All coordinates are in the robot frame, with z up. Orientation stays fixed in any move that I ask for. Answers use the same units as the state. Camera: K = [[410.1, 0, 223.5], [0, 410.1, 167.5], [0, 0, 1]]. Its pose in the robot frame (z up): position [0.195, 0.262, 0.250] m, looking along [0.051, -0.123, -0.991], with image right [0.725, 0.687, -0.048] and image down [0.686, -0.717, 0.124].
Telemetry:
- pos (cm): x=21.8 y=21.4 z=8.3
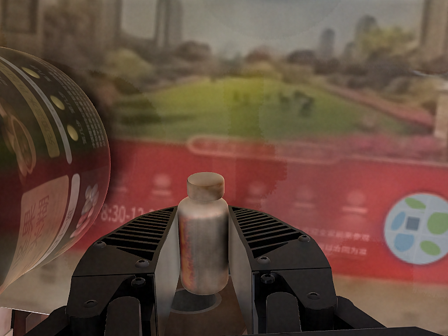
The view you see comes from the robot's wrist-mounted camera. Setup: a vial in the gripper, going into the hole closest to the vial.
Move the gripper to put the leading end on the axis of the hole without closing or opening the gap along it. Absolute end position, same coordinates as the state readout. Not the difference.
x=21.4 y=21.0 z=8.9
